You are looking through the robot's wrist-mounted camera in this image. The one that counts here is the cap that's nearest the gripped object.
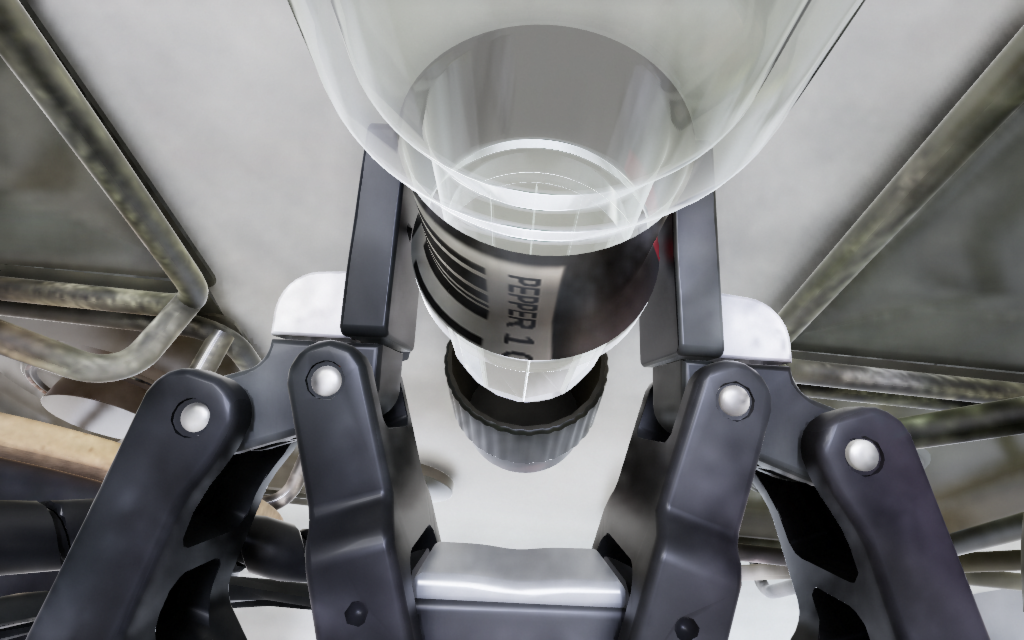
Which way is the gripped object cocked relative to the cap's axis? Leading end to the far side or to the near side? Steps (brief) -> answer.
If it were straight, the gripped object would be seen about 35° from end-on
It's seen about 22° from end-on
Its rear end leans 35 - 22 = 13° to the near side, so its leading end points to the far side
Answer: far side
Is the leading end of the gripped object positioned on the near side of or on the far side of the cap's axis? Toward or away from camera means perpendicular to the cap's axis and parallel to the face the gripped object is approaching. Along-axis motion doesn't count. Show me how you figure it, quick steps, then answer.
Leading end at (526, 331), cap at (526, 356)
Gap along the axis ≈ 7.4 mm
Pushed straight in, it lands at (526, 347)
Its miss has a component of 8.9 px to the far side
Scale that way ≈ 3.2 px/mm
Offset = 8.9 / 3.2 = 2.8 mm
Answer: far side
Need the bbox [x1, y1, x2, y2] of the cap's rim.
[451, 298, 599, 425]
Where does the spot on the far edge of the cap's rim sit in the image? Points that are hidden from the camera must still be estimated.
(529, 298)
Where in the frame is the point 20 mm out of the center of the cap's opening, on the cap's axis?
(528, 310)
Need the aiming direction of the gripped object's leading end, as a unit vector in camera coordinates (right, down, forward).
[-0.01, 0.39, 0.92]
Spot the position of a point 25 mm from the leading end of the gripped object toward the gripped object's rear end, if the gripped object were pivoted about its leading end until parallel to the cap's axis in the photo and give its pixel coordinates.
(530, 264)
